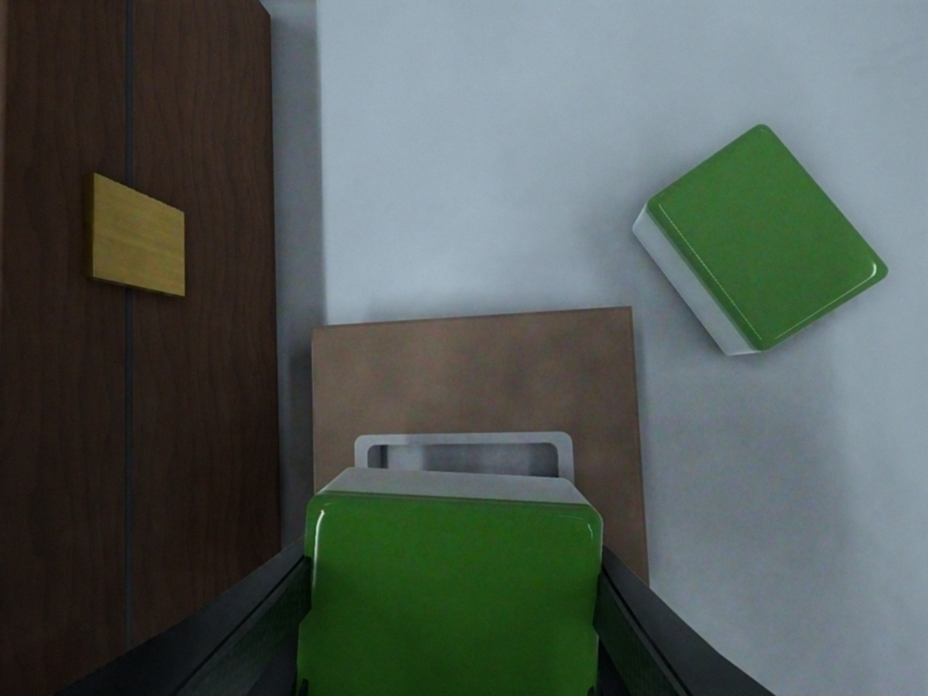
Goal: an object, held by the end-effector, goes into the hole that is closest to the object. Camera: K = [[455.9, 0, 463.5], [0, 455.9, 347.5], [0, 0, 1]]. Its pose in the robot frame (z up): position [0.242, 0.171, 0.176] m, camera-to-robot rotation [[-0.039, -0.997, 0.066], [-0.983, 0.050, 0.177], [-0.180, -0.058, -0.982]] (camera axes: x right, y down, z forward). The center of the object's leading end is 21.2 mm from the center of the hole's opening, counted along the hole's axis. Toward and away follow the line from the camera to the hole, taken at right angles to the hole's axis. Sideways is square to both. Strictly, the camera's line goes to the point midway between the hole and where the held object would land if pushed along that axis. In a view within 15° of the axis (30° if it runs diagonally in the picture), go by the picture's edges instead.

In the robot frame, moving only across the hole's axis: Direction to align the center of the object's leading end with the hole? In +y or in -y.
+y
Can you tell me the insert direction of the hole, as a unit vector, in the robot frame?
[0.00, 0.00, -1.00]
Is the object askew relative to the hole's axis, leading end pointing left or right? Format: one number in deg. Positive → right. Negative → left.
-9
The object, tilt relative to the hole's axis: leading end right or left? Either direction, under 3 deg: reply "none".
left
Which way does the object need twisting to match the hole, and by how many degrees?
Counterclockwise, 5°
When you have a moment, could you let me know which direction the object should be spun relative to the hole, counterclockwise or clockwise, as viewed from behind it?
Counterclockwise
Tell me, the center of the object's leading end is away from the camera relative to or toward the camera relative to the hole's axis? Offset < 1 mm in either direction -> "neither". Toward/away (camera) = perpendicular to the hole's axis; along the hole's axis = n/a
neither
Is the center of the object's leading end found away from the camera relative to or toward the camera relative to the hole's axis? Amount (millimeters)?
away, 0.7 mm
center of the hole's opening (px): (461, 515)
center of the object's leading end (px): (453, 553)
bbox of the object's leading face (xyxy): [335, 465, 570, 642]
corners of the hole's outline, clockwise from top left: (367, 444), (557, 442), (565, 593), (370, 584)
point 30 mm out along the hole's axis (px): (434, 558)
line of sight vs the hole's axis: 20 deg
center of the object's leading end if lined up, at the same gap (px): (444, 543)
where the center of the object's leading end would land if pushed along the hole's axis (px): (469, 523)
